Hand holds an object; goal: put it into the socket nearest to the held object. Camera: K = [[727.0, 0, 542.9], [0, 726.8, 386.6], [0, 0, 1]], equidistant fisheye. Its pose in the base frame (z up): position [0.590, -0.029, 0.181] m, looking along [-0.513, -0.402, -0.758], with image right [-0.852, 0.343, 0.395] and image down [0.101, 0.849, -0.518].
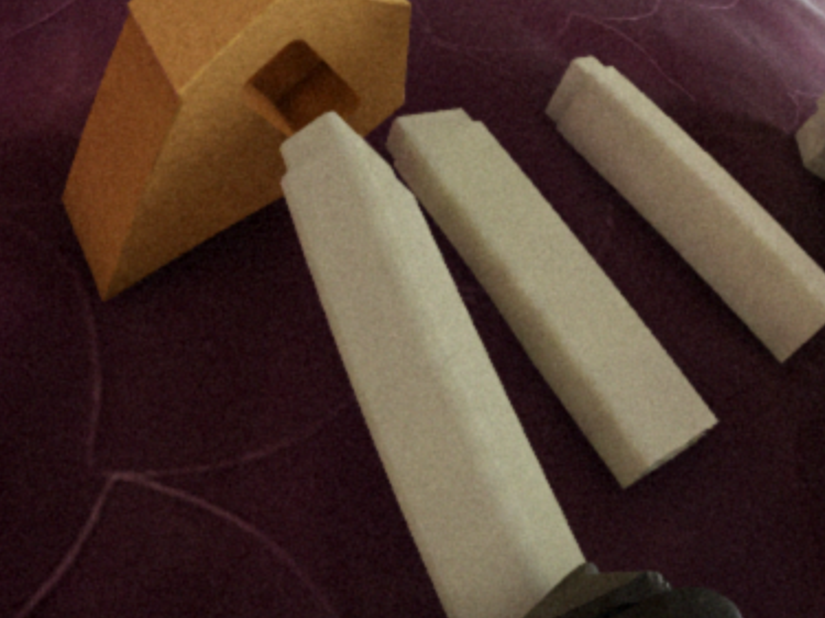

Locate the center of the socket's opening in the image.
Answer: [303, 97]
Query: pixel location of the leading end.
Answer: [339, 159]
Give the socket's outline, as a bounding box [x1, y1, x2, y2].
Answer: [232, 34, 365, 152]
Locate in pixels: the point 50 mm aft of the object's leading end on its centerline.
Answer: [404, 320]
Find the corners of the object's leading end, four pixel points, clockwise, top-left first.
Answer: [276, 147], [331, 108], [394, 171], [346, 202]
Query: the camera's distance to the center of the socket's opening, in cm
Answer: 20.6 cm
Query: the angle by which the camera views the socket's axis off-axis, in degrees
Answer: 48°
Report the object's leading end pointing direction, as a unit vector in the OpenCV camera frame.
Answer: [-0.42, -0.86, 0.29]
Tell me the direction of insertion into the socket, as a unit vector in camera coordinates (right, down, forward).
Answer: [-0.59, -0.77, 0.22]
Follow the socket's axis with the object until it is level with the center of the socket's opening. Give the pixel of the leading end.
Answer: [296, 101]
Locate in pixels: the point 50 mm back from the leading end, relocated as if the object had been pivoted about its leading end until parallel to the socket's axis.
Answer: [446, 303]
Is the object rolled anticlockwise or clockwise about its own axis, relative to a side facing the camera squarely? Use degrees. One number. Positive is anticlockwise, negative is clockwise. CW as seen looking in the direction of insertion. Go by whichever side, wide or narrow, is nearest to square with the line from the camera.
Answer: 18
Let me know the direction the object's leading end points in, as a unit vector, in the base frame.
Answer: [0.12, -0.99, 0.06]
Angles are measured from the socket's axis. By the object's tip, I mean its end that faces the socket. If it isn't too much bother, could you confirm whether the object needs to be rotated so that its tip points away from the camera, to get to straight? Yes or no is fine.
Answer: No
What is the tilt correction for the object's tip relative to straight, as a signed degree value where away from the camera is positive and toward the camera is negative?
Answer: -4°
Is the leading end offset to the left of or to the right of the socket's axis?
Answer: left
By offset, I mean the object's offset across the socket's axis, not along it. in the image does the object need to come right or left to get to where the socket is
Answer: right
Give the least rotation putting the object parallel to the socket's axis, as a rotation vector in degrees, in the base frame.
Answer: [3, 1, 11]
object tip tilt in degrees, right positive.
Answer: 11
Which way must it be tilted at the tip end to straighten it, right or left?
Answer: left
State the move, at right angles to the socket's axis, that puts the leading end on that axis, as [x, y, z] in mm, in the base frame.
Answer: [-2.0, -0.7, 0.7]
